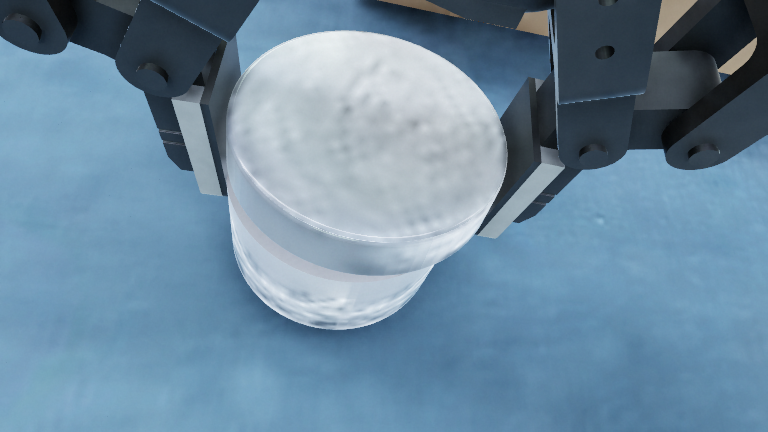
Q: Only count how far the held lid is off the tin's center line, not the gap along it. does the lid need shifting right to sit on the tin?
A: no

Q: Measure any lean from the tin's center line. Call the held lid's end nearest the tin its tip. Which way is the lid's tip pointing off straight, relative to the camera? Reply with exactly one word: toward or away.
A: toward

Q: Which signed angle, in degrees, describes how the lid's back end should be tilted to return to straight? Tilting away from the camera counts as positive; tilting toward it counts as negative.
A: -5°

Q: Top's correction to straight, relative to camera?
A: 5° toward the camera.
